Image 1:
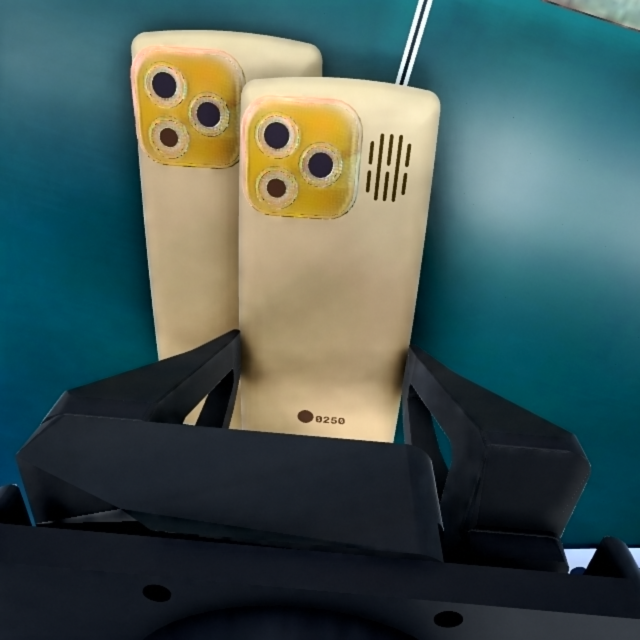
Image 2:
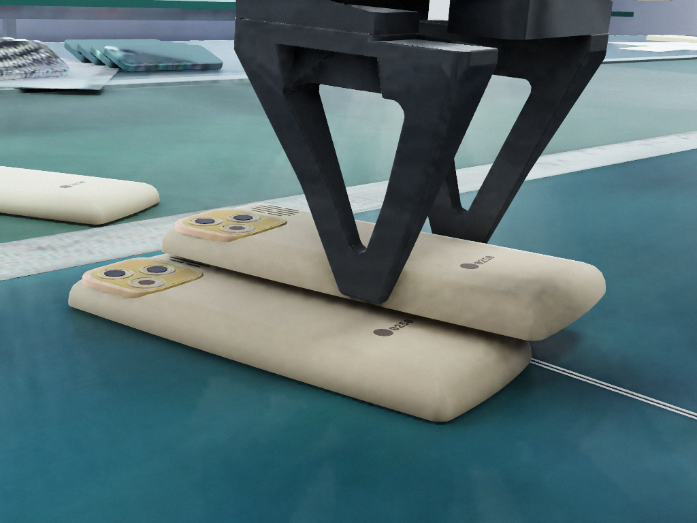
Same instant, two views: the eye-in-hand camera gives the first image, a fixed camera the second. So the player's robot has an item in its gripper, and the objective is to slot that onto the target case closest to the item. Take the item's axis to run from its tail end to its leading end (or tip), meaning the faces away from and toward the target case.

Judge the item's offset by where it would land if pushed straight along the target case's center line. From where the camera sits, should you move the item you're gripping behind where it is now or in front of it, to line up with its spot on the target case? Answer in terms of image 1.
In front
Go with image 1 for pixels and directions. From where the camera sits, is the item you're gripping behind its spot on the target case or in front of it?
Behind
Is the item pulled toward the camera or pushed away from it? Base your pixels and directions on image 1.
pushed
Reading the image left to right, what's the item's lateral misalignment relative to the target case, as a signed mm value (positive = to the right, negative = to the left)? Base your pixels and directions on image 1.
+33.6 mm
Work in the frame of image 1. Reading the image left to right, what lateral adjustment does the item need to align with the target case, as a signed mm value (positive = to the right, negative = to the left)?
-33.6 mm
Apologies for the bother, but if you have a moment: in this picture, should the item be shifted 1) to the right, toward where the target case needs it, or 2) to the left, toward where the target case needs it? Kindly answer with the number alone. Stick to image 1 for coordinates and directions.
2
